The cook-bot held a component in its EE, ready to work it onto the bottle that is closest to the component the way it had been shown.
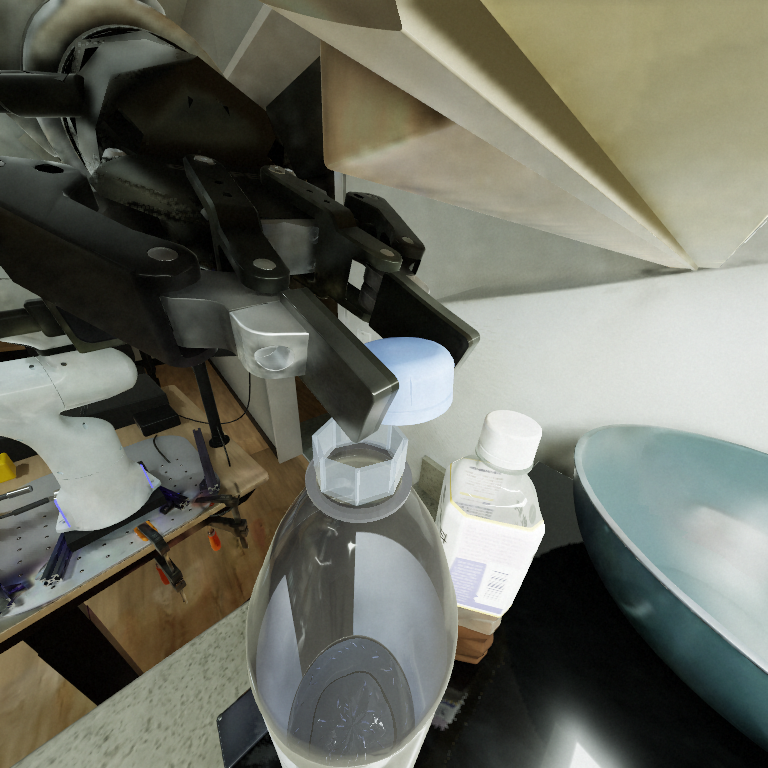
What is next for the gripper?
Tilt the component's tail end 6.5° to the right, pivoting on its bottom. Move the component 1.0 cm to the left and 1.1 cm nearer to the camera. Then slide it straight on.

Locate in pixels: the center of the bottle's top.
[360, 437]

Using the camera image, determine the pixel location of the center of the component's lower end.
[398, 395]

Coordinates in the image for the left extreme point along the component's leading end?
[347, 398]

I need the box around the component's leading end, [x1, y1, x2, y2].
[347, 374, 452, 426]

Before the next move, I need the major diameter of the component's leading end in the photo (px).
105 px

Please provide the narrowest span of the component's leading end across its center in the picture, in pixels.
52 px

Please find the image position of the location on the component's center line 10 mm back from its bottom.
[397, 365]

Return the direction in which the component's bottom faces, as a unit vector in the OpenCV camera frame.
[0.06, 0.90, 0.44]

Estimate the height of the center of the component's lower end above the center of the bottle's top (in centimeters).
0.8 cm

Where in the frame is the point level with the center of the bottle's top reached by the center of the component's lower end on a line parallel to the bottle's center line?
[397, 417]

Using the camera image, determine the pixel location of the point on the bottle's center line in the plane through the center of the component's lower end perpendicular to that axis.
[361, 413]
